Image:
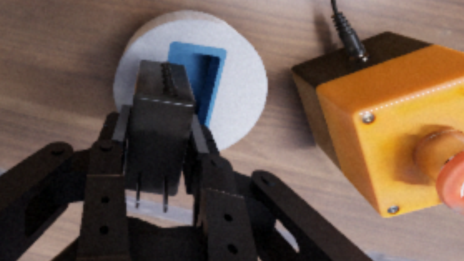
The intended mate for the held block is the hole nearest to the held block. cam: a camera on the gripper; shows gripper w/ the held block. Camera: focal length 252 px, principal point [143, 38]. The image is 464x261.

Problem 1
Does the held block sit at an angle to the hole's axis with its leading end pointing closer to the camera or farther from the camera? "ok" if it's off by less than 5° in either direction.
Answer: ok
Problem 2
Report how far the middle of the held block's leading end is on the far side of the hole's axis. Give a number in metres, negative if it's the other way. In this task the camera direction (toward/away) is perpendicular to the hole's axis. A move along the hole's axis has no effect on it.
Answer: 0.0003
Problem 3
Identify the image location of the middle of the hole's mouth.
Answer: [188, 94]
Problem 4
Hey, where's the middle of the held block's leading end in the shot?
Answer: [156, 100]
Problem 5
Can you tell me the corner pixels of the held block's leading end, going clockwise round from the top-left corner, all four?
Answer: [140, 58], [185, 64], [171, 139], [130, 133]
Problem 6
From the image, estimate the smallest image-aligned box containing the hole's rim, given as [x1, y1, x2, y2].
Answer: [159, 49, 221, 134]
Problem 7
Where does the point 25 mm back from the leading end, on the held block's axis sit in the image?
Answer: [156, 124]
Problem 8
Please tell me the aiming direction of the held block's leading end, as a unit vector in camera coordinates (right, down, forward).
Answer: [0.05, -0.29, 0.96]
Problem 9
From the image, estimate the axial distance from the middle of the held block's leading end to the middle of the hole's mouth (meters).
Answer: 0.0045
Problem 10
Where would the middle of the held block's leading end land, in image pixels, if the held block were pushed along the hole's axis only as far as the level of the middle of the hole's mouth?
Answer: [156, 97]
